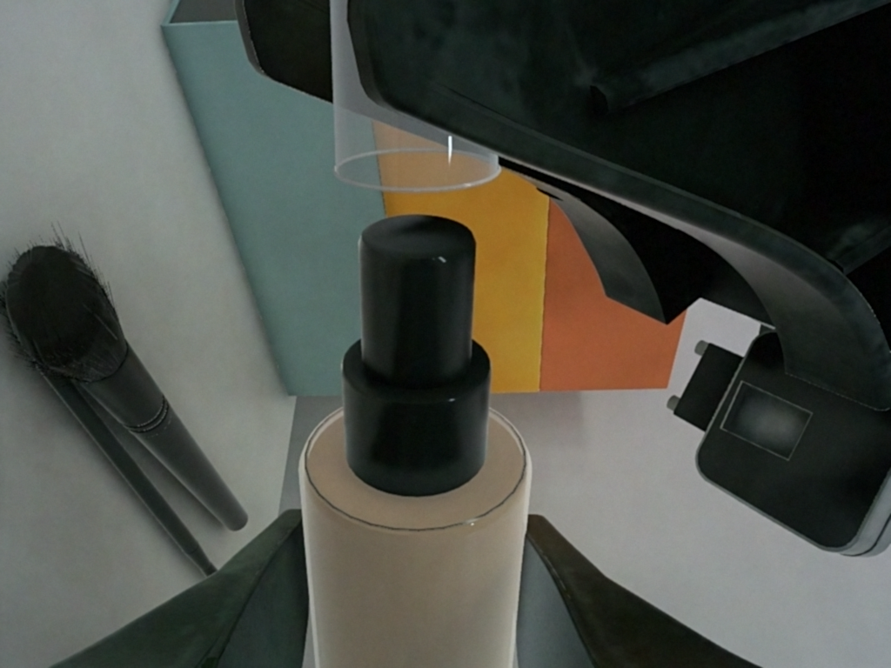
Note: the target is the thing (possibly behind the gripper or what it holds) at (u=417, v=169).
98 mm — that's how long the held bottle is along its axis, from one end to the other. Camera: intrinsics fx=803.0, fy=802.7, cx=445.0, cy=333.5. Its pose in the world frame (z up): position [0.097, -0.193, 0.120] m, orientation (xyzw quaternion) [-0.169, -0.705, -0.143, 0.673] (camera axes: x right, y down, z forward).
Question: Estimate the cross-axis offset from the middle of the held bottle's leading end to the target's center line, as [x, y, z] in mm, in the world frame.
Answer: [-2.9, 0.0, -0.2]
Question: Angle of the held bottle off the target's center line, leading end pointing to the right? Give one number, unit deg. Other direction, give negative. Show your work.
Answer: Leading end at (417, 232)
50 mm back along its center line: (415, 509)
If it were straight, that would be at (421, 525)
The difference has a component of 5.7 px to the left
At about 6.05 px/mm, that's 5.7 / 6.05 = 0.9 mm
Its rear end leans asin(0.9 / 50) = 1° that way, so its leading end points to the right
Answer: 1
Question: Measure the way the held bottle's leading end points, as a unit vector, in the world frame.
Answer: [0.08, -0.99, 0.07]
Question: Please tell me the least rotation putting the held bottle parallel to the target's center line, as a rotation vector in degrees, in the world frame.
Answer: [1, 0, -4]
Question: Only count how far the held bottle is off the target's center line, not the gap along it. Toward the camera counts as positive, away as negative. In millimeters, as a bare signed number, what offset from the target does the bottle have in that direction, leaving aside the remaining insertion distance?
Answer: 2.9
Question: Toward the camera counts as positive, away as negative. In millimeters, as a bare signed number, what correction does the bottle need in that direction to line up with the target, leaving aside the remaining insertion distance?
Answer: -2.9
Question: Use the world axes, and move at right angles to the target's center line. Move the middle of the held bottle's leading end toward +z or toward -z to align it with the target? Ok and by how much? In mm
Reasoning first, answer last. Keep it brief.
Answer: Move to the right ≈ 0.0 mm, along [-0.07, 0.05, 1.00]
Move further from the camera ≈ 2.9 mm, along [-1.00, 0.00, -0.07]
z: 0.0 × 1.0 + 2.9 × -0.07 = -0.2 mm
Answer: -z, 0.2 mm
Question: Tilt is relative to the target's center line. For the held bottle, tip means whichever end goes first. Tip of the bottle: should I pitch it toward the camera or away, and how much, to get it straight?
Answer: Away, 5°
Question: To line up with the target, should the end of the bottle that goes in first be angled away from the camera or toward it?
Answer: away
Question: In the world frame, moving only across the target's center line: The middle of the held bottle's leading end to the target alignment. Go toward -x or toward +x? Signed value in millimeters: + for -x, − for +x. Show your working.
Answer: Move to the right ≈ 0.0 mm, along [-0.07, 0.05, 1.00]
Move further from the camera ≈ 2.9 mm, along [-1.00, 0.00, -0.07]
x: 0.0 × -0.07 + 2.9 × -1.0 = -2.9 mm
Answer: 2.9
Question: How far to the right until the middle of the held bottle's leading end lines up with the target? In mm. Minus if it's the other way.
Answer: 0.0
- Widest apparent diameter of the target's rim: 159 px
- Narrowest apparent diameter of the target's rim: 39 px
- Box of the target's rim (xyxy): [337, 152, 496, 190]
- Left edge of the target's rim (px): (337, 170)
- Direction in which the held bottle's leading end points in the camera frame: [0.02, -0.86, -0.50]
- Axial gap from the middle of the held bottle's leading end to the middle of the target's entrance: 7.9 mm
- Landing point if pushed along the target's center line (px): (416, 175)
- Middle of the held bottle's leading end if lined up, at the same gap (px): (417, 225)
